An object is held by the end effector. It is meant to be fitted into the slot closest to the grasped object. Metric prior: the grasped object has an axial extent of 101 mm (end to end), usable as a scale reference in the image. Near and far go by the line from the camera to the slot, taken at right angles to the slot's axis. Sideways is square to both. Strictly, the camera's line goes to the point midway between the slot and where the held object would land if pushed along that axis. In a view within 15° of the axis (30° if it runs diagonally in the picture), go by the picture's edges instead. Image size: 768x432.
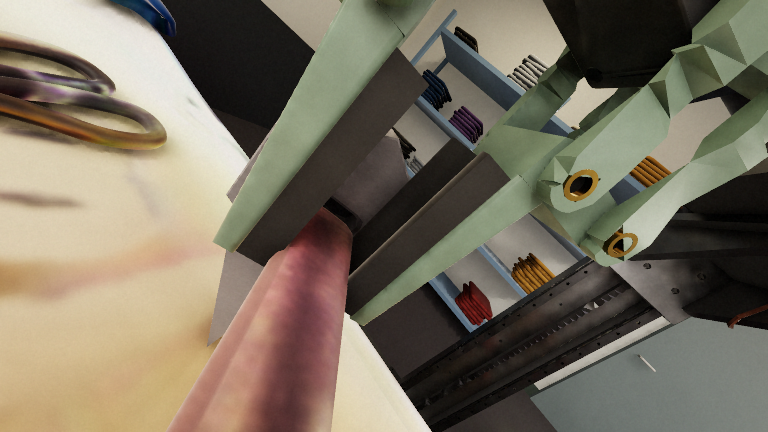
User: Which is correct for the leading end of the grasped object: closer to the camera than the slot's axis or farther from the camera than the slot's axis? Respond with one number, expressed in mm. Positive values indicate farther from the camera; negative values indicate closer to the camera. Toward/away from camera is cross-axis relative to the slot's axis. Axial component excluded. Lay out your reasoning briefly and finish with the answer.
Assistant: Leading end at (326, 219), slot at (330, 213)
Gap along the axis ≈ 0.3 mm
Pushed straight in, it lands at (326, 219)
Its miss has a component of 6.7 px farther from the camera
Scale that way ≈ 2.65 px/mm
Offset = 6.7 / 2.65 = 2.5 mm
So: 2.5

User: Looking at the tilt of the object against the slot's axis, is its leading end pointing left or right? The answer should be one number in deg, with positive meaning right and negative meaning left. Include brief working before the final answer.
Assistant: Leading end at (326, 219)
50 mm back along its center line: (273, 384)
If it were straight, that would be at (272, 384)
The difference has a component of 0.6 px right
At about 7.2 px/mm, that's 0.6 / 7.2 = 0.1 mm
Its back end leans asin(0.1 / 50) = 0° that way
So: 0
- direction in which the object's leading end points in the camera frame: [-0.06, -0.46, 0.88]
